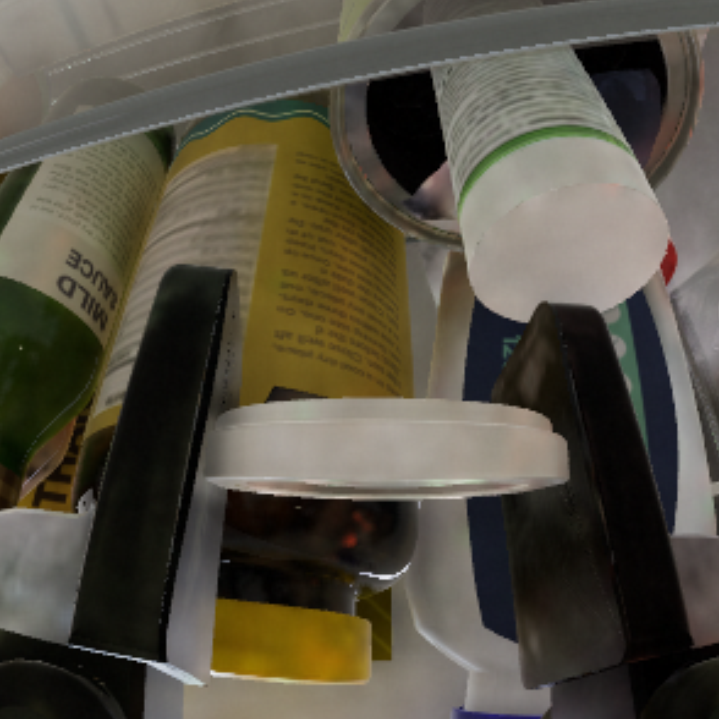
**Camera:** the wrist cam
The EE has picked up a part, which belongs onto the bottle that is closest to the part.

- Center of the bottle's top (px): (572, 263)
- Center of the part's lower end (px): (383, 432)
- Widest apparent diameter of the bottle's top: 208 px
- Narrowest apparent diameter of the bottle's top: 133 px
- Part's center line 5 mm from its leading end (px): (383, 484)
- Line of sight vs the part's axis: 81 degrees
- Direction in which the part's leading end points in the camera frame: [0.01, -0.88, 0.48]
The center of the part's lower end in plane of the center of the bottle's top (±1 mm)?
No
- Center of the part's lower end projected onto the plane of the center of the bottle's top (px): (379, 230)
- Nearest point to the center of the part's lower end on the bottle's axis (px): (622, 443)
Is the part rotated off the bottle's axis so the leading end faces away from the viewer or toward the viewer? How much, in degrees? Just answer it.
15 degrees toward
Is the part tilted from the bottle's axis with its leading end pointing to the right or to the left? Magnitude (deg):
5 degrees right
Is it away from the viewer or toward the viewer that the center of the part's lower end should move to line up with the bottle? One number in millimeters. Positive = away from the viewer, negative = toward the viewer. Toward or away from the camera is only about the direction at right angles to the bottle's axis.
13.2
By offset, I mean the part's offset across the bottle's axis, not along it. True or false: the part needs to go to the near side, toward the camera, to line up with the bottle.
False
